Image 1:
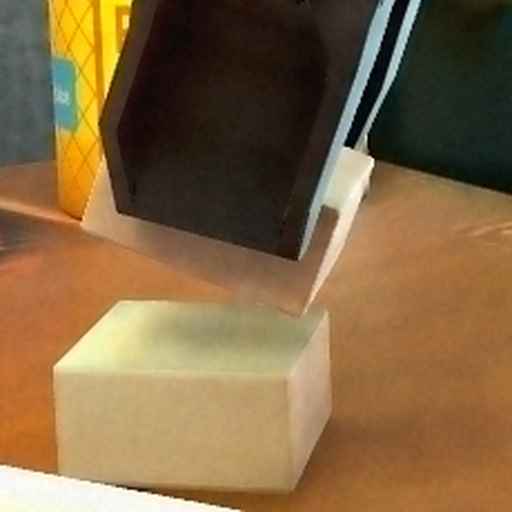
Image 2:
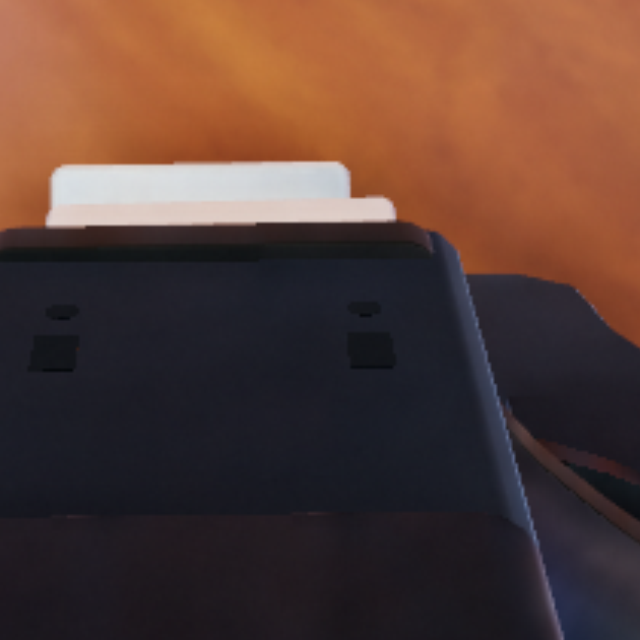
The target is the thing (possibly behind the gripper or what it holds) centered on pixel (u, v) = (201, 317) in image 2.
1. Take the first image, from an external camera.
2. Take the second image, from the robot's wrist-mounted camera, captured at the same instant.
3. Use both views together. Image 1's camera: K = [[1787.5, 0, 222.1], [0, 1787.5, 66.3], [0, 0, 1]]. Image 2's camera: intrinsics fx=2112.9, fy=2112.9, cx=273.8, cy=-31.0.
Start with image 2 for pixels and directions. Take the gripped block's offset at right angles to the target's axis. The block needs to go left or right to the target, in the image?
Left

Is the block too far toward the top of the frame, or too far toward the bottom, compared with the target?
Too far toward the bottom

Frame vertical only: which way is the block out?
Toward the bottom

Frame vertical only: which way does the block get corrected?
Toward the top

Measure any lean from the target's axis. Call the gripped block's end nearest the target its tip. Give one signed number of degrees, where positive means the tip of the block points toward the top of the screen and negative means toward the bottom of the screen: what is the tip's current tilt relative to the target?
22

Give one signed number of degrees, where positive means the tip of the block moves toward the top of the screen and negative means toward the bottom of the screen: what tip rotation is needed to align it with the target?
-22
